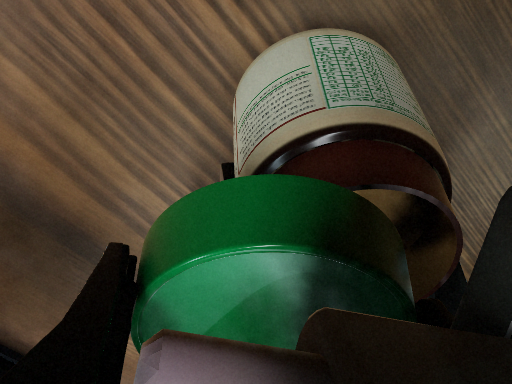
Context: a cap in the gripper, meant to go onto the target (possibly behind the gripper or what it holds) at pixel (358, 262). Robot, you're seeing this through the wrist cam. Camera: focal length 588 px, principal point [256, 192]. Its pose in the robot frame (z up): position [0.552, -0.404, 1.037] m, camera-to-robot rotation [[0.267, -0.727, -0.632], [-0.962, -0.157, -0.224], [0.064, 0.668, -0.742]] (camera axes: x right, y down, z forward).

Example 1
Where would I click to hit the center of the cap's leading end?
[272, 271]
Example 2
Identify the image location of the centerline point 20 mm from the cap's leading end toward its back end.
[272, 338]
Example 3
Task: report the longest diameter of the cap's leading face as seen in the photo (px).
263 px
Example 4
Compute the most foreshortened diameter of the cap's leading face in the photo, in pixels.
169 px
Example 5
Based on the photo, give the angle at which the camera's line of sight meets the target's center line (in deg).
50 degrees
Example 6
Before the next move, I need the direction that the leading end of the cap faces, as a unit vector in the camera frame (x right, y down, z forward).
[0.02, -0.69, 0.73]
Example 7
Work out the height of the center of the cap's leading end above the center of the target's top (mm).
9.7 mm
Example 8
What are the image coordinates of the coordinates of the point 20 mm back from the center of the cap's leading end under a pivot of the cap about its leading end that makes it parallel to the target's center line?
[279, 337]
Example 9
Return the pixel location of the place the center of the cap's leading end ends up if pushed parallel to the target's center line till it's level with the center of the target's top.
[269, 243]
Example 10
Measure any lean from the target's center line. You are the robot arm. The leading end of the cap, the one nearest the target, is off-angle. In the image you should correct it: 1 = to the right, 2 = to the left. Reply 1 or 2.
2
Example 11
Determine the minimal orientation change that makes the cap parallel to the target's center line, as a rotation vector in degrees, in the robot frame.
[4, 2, 0]
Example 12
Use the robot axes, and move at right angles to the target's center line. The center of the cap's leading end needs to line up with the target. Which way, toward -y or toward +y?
-y
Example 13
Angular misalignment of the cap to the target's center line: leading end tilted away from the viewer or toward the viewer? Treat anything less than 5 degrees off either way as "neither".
neither
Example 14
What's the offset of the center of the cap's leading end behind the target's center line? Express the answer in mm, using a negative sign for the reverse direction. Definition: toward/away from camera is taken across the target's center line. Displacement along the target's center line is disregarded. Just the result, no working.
-14.0
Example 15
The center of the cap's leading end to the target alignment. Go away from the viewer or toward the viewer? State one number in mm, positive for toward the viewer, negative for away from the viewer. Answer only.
-14.0
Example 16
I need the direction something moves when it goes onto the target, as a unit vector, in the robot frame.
[0.00, 0.00, -1.00]
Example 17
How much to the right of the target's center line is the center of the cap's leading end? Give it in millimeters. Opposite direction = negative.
-23.1
